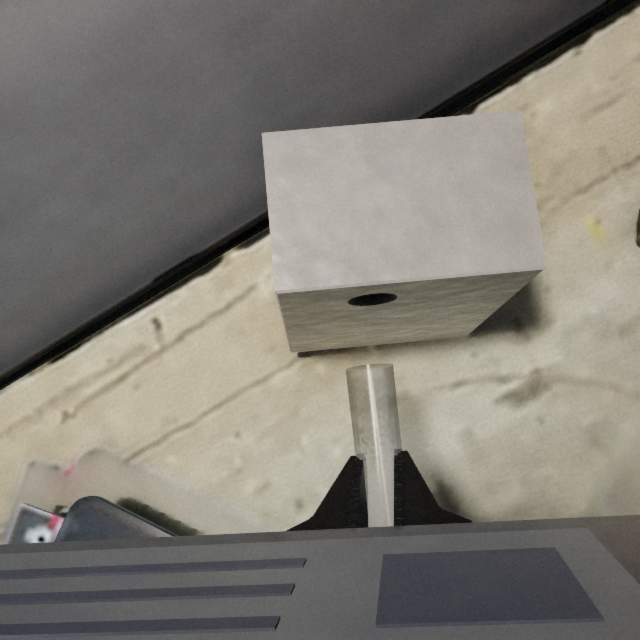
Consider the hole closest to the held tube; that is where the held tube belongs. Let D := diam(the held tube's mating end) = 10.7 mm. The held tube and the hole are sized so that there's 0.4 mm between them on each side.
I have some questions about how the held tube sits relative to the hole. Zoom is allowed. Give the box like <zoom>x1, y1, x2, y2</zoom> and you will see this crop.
<zoom>170, 190, 520, 540</zoom>
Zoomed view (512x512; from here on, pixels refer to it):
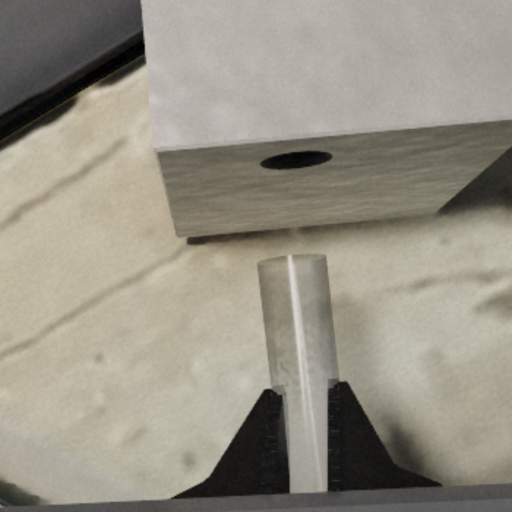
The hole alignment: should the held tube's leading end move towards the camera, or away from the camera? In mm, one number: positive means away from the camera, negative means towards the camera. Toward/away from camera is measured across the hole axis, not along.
-1.6
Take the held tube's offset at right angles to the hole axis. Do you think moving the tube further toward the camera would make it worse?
No
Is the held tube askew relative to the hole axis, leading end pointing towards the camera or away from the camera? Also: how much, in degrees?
towards, 0.1°
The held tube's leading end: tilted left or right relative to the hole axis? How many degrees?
left, 0.1°
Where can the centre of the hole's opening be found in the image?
[296, 160]
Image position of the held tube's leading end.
[291, 259]
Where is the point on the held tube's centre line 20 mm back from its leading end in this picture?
[306, 390]
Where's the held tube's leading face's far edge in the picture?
[292, 263]
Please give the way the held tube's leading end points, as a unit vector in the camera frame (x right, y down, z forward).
[-0.10, -0.97, 0.20]
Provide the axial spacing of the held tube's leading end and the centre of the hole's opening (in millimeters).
15.1 mm
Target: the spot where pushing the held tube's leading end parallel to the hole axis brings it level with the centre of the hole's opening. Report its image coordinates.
[280, 164]
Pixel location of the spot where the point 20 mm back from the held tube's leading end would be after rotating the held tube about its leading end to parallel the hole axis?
[305, 390]
